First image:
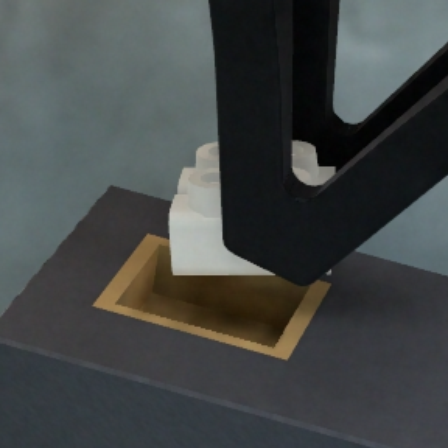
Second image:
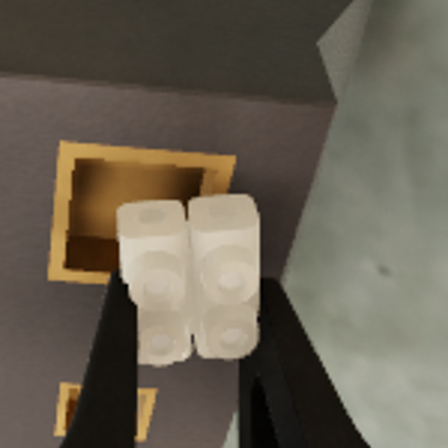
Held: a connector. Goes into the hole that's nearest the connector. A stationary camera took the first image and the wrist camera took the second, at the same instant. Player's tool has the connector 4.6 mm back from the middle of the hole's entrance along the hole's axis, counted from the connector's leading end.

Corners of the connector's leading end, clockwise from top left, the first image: [188, 225], [337, 224], [329, 278], [172, 279]
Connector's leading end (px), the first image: [257, 251]
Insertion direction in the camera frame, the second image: [-0.01, -0.55, 0.84]
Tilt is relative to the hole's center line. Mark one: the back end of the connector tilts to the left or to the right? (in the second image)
right
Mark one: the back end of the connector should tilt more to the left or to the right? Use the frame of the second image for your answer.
left
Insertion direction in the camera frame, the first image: [-0.17, 0.87, 0.47]
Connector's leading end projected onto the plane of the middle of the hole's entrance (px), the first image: [252, 277]
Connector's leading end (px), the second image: [187, 261]
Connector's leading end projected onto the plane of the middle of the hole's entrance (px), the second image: [185, 242]
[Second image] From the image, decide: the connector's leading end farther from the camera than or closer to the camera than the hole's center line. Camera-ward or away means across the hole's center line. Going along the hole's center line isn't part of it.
Farther
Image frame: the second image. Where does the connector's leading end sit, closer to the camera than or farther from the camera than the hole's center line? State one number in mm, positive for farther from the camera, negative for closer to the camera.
+5.0
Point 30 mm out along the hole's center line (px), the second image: [139, 370]
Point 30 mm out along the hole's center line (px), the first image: [245, 115]
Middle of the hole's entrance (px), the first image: [214, 294]
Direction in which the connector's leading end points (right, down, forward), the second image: [-0.04, -0.36, 0.93]
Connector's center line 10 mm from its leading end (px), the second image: [193, 297]
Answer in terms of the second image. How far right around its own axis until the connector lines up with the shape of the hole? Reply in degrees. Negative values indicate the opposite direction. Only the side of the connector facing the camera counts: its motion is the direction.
+10
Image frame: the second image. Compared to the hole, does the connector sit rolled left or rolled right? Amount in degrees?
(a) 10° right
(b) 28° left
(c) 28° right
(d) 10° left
d
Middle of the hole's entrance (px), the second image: [136, 222]
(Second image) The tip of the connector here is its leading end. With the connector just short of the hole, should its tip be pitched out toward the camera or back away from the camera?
Out toward the camera
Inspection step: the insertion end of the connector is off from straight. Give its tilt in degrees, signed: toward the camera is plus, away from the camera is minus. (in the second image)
-12°
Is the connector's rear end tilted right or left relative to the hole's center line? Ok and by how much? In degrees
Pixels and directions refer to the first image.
Left, 12°
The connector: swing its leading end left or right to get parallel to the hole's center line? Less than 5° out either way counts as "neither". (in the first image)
Left
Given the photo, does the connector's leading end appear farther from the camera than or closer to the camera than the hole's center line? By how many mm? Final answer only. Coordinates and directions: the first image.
Farther, 7.6 mm
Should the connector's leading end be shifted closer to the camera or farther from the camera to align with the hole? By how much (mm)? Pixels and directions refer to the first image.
Closer, 7.6 mm
